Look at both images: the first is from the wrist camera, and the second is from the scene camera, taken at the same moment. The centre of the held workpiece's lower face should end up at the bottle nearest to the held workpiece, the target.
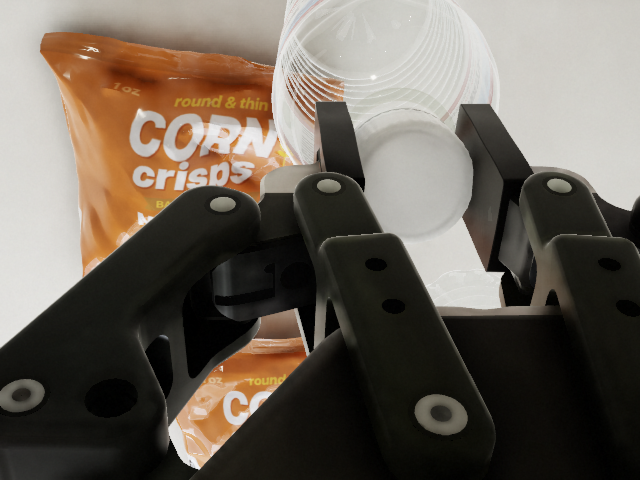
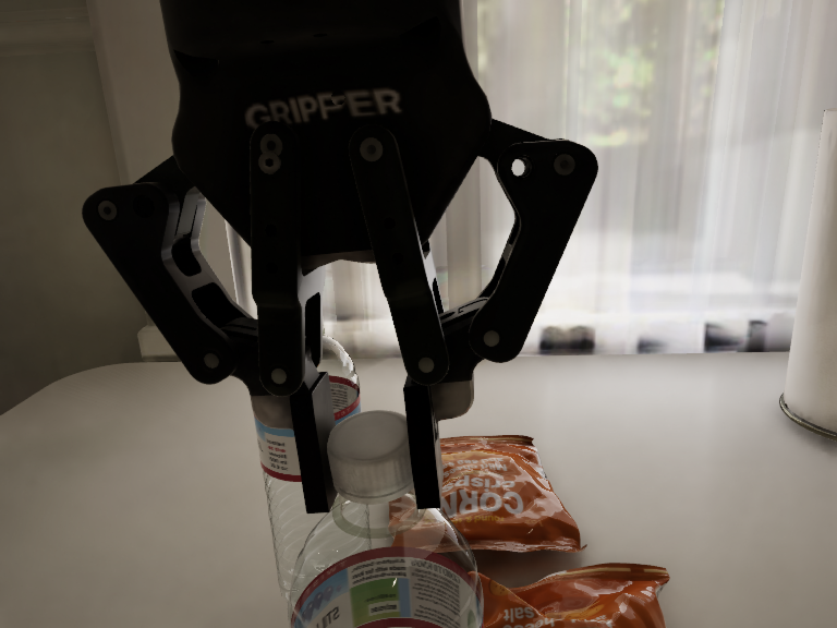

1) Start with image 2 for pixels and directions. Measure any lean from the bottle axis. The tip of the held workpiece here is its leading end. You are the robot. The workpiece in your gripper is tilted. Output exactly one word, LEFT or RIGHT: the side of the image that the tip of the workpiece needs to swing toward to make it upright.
LEFT

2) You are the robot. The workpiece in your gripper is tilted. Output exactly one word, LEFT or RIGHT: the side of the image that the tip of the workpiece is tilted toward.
RIGHT

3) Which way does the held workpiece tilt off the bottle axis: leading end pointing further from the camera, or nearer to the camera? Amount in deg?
further, 8°

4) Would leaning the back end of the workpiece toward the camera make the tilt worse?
Yes

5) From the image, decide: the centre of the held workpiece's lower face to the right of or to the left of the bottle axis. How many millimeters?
right, 0.4 mm

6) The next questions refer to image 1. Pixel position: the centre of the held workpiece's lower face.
(400, 167)

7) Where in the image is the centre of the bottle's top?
(397, 148)

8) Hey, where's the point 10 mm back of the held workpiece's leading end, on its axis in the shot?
(408, 179)

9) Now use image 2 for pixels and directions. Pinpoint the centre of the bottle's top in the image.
(379, 504)

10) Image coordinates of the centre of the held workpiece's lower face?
(377, 471)

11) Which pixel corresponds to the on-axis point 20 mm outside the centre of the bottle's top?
(374, 448)

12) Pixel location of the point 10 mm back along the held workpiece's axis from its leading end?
(373, 446)

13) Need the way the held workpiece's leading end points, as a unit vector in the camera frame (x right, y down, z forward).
[0.11, 0.90, 0.43]

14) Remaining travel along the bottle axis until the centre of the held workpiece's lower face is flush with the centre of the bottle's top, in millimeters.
11.7 mm

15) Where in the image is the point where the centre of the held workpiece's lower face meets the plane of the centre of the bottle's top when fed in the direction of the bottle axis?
(380, 504)

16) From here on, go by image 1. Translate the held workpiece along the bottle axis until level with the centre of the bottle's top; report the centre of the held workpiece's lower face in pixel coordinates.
(395, 148)
